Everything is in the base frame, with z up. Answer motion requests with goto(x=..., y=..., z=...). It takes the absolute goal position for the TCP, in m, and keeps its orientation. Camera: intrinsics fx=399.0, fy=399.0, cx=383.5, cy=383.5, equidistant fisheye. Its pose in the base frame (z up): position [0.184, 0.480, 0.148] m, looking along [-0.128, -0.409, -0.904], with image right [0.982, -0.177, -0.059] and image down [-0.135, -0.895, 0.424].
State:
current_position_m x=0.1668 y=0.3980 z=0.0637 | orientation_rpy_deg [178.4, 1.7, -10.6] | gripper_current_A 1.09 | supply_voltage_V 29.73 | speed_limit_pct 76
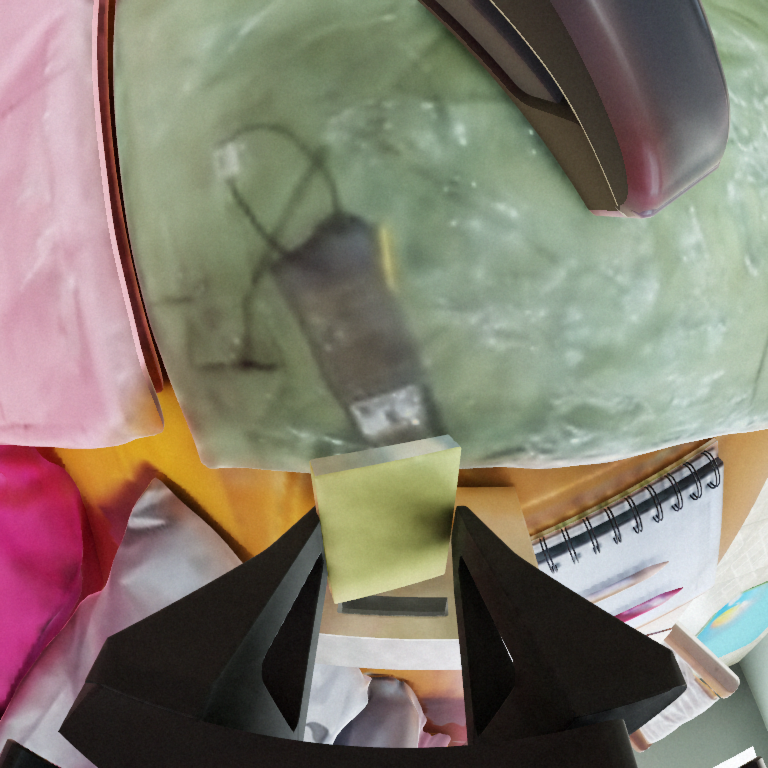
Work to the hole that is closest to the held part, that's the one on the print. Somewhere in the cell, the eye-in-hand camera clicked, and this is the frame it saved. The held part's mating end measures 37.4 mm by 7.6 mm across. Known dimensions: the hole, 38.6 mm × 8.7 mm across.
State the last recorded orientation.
[178.4, 1.7, -10.6]

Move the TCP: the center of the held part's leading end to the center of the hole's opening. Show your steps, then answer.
Now at x=0.1668 y=0.3980 z=0.0637
Move by x=-0.0010 y=-0.0158 z=-0.0009
x: 0.1668 - 0.0010 = 0.1658
y: 0.3980 - 0.0158 = 0.3822
z: 0.0637 - 0.0009 = 0.0628
So: goto(x=0.1658, y=0.3822, z=0.0628)
